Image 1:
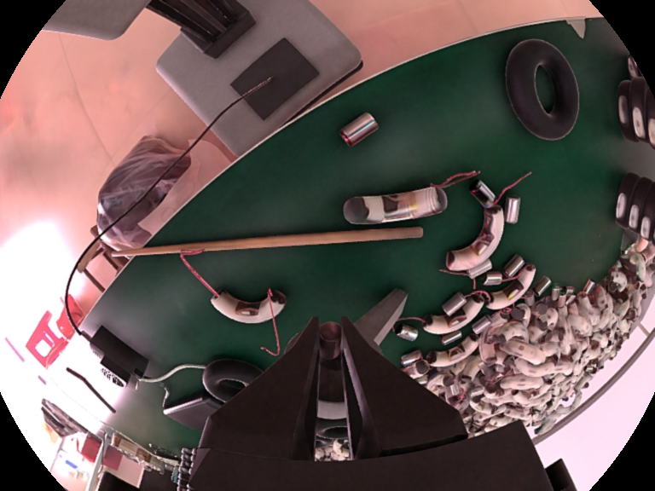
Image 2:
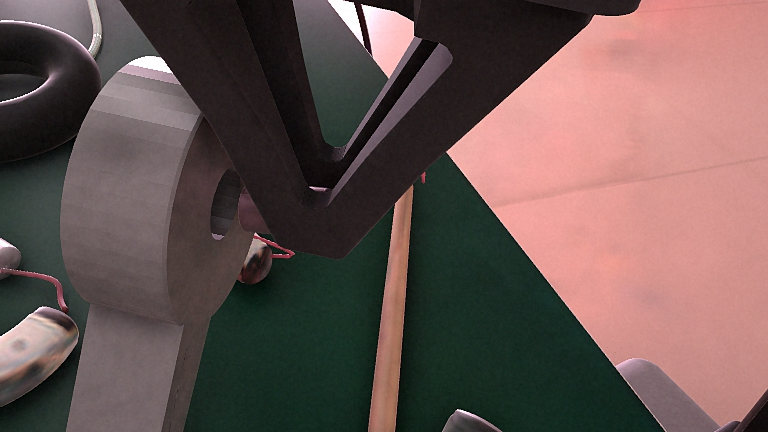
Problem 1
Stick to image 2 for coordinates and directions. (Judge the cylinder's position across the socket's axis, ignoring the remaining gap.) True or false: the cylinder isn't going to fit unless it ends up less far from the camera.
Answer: True
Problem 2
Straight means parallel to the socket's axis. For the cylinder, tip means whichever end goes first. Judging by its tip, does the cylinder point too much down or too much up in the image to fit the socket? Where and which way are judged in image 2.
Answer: down
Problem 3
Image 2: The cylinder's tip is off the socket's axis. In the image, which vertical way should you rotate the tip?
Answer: Up
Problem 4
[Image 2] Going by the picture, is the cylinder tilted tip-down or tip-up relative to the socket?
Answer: tip-down
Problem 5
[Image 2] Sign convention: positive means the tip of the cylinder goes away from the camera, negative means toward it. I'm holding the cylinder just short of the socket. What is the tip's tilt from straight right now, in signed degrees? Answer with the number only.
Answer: 4
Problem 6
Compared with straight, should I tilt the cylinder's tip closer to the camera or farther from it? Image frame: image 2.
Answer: Closer to the camera.
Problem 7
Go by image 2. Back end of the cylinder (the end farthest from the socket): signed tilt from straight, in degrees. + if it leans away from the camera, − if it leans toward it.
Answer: -4°
